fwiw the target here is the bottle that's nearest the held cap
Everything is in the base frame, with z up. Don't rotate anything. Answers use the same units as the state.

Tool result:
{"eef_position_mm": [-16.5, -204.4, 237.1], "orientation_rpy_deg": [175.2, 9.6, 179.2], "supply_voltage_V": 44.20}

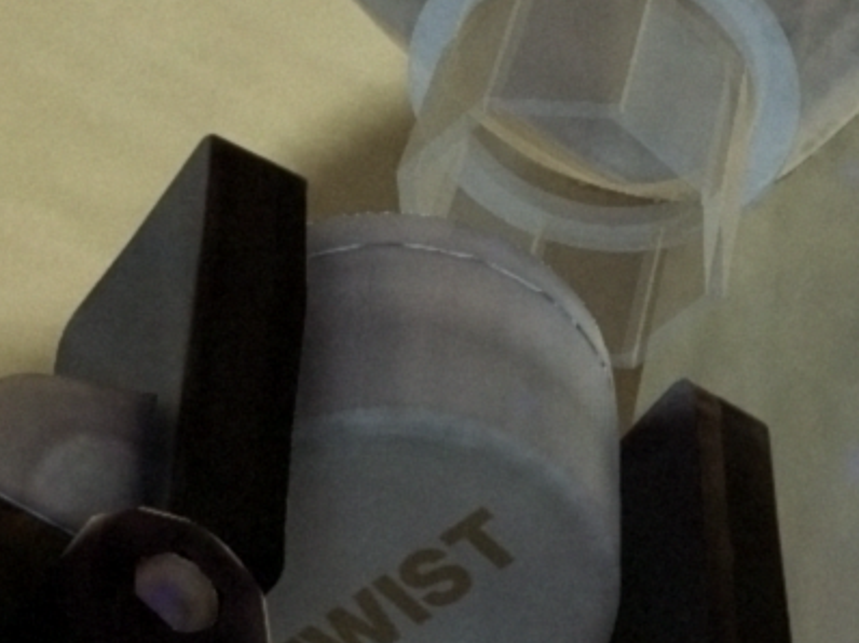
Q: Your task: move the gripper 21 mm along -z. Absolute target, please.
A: [-16.5, -204.4, 216.1]
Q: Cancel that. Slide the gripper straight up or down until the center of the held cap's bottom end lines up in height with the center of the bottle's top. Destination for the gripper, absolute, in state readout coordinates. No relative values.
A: [-16.5, -204.4, 214.5]
